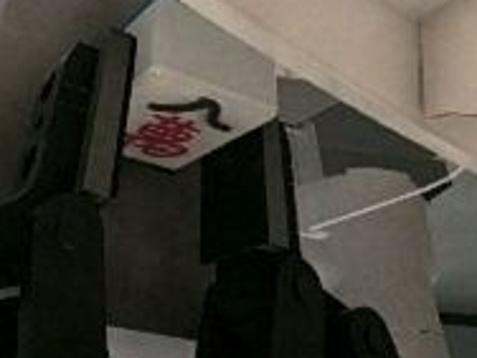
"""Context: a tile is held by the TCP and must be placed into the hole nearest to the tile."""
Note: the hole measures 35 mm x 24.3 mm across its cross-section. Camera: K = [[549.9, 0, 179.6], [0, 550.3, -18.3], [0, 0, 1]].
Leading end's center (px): (127, 117)
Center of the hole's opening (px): (125, 117)
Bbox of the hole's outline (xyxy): [62, 56, 176, 177]
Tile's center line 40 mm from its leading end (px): (214, 54)
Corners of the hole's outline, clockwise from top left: (76, 56), (176, 99), (175, 177), (62, 139)
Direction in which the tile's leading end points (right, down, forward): [-0.54, 0.51, 0.67]
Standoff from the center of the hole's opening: 2.2 mm
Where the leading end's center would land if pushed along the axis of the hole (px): (123, 120)
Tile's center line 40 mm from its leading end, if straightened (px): (228, 49)
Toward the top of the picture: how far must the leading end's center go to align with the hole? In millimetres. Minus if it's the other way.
0.4
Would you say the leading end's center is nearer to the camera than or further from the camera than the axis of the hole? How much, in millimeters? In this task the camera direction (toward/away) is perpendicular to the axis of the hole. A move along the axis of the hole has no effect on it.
Nearer, 1.5 mm
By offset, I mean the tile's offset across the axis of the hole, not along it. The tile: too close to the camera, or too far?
Too close
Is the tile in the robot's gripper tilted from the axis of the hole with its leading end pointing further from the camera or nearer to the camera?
Further
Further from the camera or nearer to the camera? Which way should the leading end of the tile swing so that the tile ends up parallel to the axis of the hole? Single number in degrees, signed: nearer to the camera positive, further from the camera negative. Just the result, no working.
7
